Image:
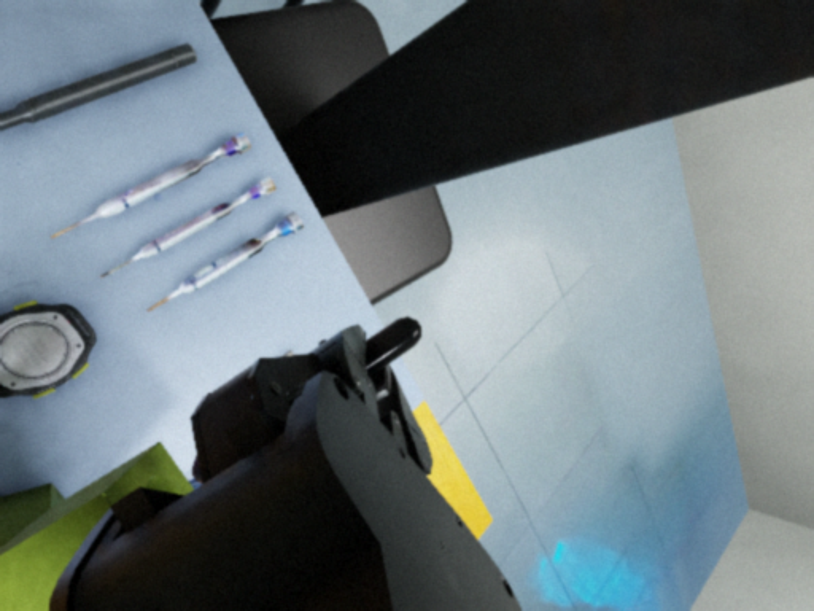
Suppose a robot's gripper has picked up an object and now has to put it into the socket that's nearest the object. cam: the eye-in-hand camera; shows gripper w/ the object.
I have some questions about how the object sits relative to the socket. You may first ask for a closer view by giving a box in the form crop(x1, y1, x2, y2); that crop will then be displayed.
crop(90, 400, 250, 560)
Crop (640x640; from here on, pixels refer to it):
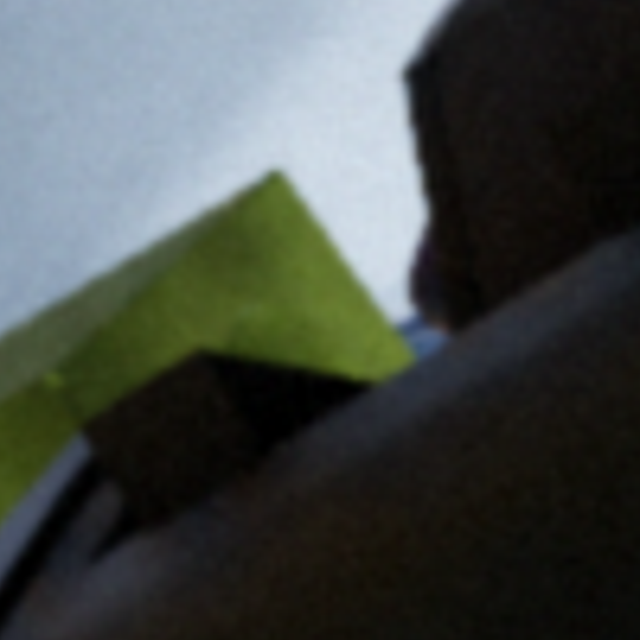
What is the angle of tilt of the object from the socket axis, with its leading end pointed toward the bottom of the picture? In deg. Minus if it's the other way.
+3
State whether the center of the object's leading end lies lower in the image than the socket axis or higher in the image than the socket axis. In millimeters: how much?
2.0 mm higher
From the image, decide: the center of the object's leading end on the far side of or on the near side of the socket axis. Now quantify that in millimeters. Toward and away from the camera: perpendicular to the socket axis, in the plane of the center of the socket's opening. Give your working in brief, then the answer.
Leading end at x=436, y=299, socket at x=302, y=404
Gap along the axis ≈ 18.0 mm
Pushed straight in, it lands at x=276, y=396
Its miss has a component of 18.5 px to the near side
Scale that way ≈ 5.95 px/mm
Offset = 18.5 / 5.95 = 3.1 mm
Answer: 3.1 mm to the near side
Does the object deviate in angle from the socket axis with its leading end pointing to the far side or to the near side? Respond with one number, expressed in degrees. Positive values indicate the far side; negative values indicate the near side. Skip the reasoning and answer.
+4
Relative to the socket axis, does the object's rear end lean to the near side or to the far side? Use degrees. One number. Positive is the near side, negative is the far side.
+4
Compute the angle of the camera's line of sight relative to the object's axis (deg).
60
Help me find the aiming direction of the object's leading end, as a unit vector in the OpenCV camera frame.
[-0.82, 0.57, 0.03]
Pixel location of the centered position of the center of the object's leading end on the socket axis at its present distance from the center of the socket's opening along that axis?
x=459, y=308
